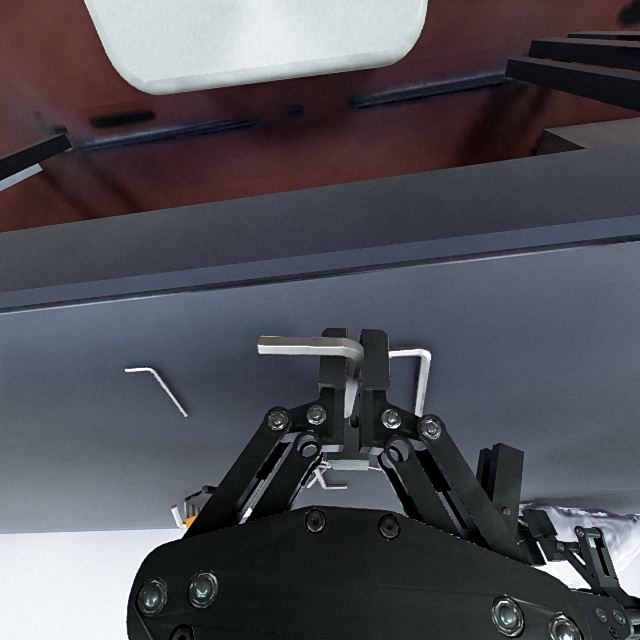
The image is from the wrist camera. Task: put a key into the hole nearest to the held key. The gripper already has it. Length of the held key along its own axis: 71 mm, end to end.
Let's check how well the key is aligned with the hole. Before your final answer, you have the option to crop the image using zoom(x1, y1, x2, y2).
zoom(290, 370, 390, 470)
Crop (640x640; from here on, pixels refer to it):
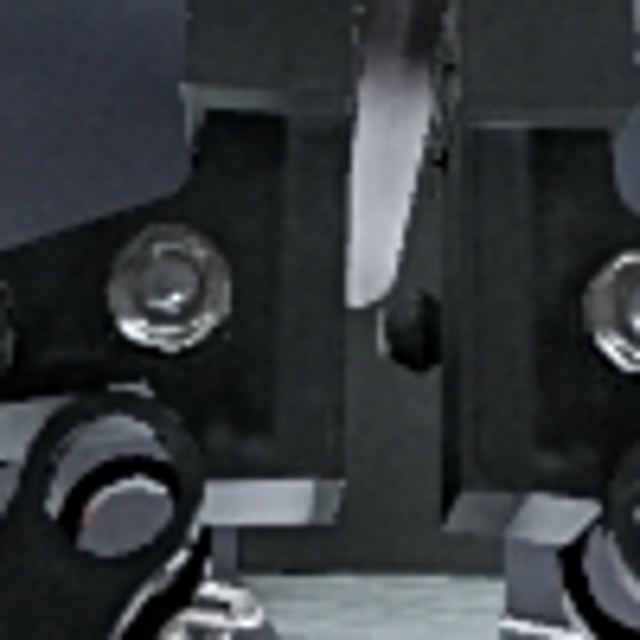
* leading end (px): (357, 270)
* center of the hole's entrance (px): (418, 330)
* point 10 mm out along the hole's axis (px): (415, 300)
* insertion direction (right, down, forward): [0.11, 0.51, 0.85]
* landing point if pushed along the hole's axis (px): (373, 365)
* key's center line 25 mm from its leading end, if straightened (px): (338, 161)

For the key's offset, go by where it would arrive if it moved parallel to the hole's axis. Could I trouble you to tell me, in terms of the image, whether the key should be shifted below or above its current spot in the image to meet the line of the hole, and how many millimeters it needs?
Above, 2.7 mm

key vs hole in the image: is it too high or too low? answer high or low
low

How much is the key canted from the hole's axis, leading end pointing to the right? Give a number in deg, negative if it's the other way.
-5

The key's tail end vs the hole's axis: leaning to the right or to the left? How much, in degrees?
right, 5 deg

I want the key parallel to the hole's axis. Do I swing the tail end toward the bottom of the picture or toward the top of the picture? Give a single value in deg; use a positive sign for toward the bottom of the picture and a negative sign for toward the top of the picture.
-1
